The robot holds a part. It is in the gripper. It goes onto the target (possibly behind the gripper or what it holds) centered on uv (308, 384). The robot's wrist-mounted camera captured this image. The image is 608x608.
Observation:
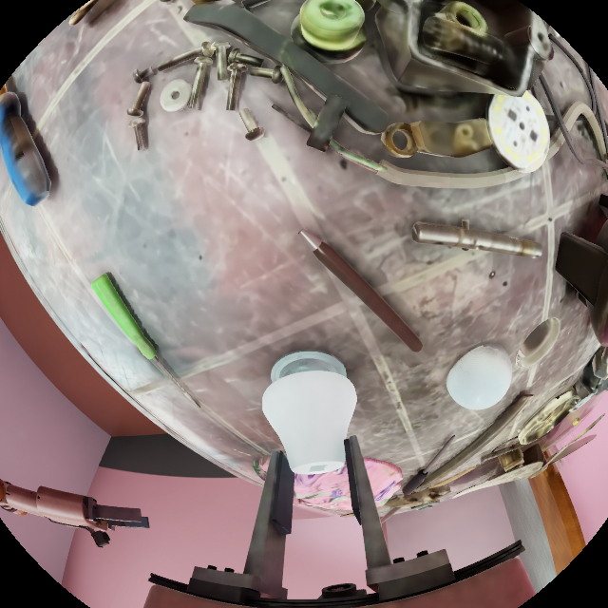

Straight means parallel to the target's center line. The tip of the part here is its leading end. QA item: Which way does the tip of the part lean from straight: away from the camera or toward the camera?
The tip leans 7° toward the camera.
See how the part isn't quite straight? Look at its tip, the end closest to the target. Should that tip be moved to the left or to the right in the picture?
Right
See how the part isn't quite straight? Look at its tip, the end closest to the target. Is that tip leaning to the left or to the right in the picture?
Left
